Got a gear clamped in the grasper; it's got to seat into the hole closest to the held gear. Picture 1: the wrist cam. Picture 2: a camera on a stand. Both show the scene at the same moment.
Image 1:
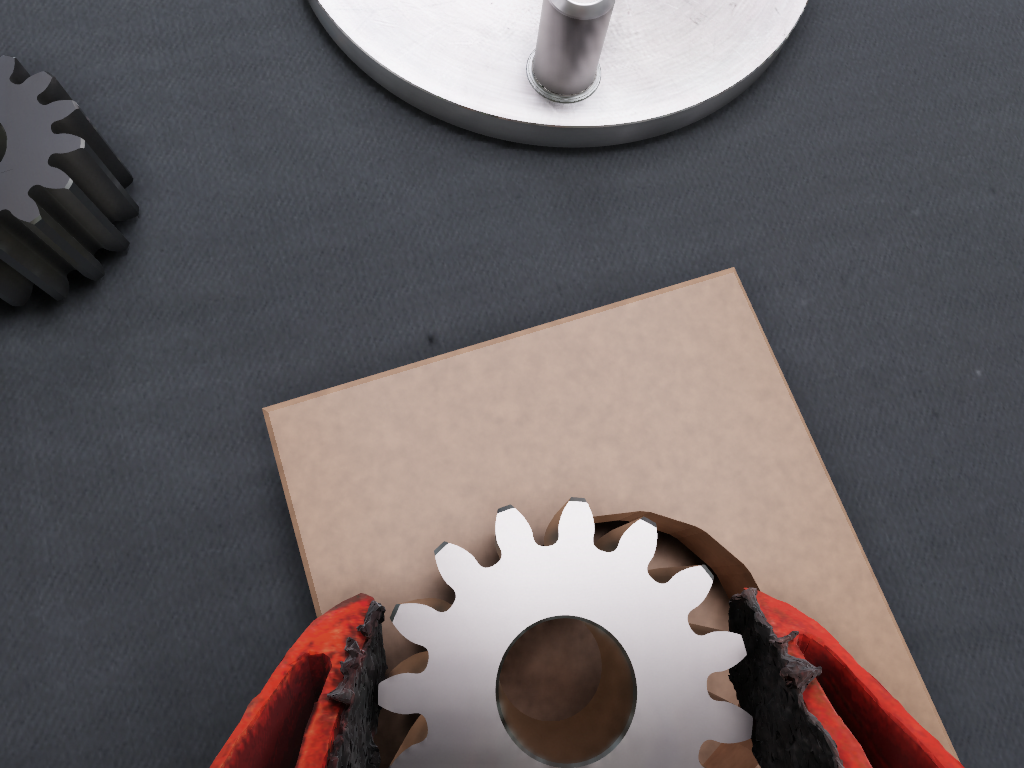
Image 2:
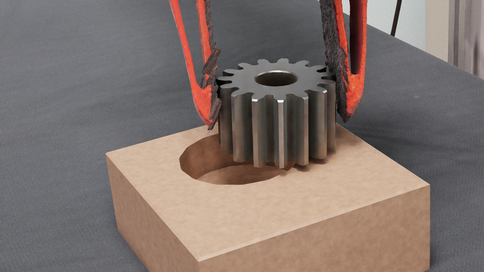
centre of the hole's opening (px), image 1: [640, 660]
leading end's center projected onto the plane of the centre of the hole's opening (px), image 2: [278, 150]
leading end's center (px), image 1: [549, 664]
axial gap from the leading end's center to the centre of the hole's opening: 2.9 mm
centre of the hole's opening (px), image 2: [239, 155]
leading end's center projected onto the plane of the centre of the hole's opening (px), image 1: [546, 662]
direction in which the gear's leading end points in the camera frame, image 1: [-0.02, 0.26, 0.96]
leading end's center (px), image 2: [277, 143]

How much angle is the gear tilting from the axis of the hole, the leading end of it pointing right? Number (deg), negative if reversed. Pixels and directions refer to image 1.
3

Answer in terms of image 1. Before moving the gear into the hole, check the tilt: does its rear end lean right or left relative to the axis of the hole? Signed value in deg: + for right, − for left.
-3
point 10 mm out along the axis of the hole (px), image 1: [658, 666]

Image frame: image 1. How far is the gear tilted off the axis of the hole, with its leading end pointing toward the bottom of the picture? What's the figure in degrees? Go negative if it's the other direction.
-1
